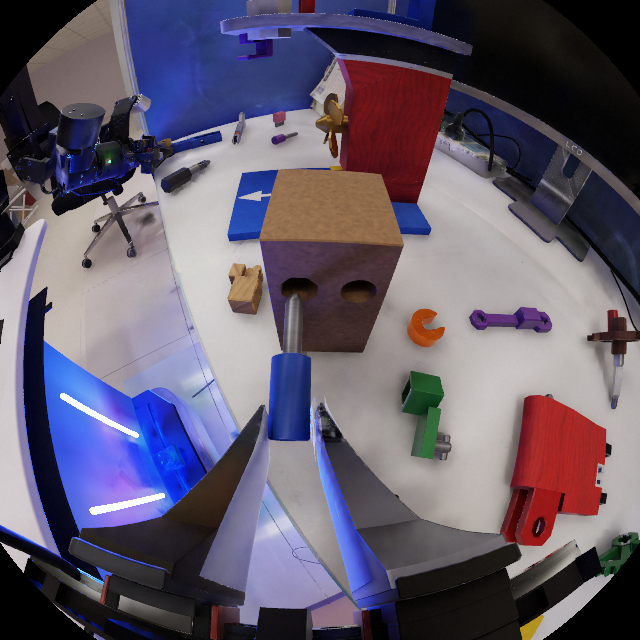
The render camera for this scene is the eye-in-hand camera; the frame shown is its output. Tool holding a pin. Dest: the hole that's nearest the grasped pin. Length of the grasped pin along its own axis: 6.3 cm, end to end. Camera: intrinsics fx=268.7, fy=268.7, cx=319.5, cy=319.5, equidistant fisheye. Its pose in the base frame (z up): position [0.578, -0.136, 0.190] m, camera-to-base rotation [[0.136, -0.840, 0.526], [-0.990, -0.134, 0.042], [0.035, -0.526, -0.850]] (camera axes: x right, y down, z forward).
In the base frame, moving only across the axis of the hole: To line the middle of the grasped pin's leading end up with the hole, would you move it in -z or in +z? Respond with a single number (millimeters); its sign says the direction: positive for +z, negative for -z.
+0.9
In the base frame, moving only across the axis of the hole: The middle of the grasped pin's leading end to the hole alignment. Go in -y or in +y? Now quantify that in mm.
1.8 mm -y
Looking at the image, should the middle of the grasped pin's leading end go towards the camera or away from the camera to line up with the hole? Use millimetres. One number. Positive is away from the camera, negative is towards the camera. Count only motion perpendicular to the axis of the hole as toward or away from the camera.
-1.1
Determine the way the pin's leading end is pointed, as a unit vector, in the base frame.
[0.98, 0.13, 0.13]
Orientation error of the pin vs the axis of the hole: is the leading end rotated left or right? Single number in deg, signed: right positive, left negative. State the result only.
-1.3
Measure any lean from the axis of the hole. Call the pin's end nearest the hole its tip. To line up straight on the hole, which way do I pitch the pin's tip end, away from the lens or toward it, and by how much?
Away from the lens, 7.1°
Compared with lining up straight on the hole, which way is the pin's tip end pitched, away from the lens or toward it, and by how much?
Toward the lens, 7.1°
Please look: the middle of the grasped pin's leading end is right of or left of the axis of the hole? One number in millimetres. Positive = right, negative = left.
-1.7
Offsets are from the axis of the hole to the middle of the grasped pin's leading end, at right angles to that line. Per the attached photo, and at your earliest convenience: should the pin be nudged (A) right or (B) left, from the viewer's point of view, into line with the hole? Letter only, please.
A
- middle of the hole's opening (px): [299, 290]
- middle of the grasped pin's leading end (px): [294, 295]
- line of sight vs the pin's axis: 60.5°
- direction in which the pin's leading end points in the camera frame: [0.00, -0.91, 0.42]
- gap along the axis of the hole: 2.7 mm
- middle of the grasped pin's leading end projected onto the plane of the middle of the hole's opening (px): [295, 291]
